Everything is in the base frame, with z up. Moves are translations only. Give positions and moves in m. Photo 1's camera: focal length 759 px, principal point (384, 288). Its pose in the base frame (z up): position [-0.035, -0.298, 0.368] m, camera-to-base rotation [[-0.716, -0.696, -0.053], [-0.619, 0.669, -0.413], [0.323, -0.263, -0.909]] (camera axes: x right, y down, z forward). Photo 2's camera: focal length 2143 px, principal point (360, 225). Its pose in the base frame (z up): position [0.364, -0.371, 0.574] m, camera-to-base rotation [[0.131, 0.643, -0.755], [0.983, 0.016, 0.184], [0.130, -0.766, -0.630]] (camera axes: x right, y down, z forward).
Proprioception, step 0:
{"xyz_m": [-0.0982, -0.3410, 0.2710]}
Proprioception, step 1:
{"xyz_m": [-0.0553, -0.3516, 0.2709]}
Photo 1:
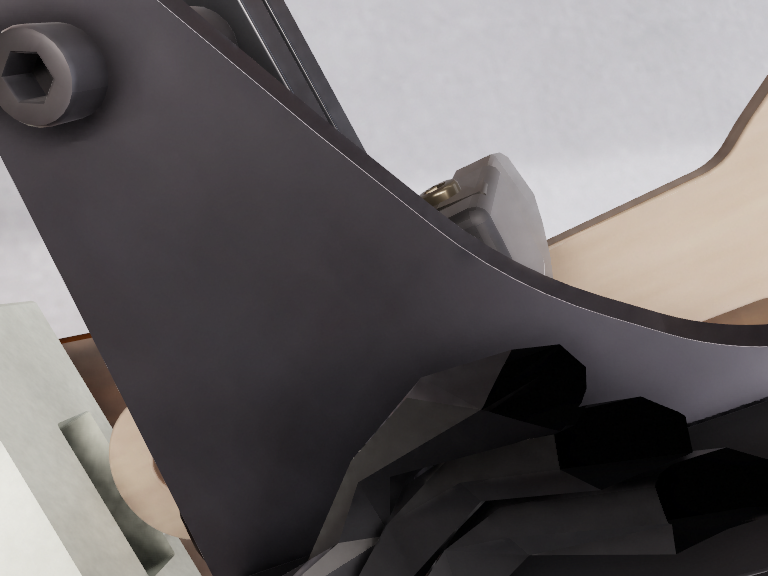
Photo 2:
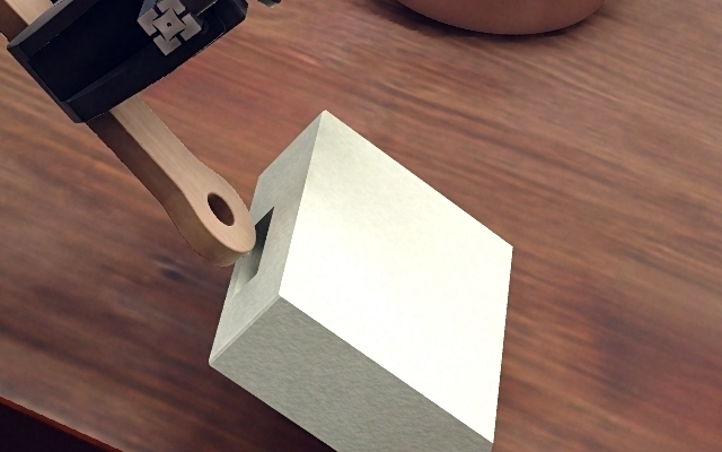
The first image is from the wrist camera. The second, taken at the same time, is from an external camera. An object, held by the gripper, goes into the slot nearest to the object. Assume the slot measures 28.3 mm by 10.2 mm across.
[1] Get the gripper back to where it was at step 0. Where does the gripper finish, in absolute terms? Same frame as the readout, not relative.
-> [-0.0982, -0.3410, 0.2710]
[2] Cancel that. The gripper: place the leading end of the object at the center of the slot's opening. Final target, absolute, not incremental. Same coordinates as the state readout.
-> [-0.0550, -0.3495, 0.2717]
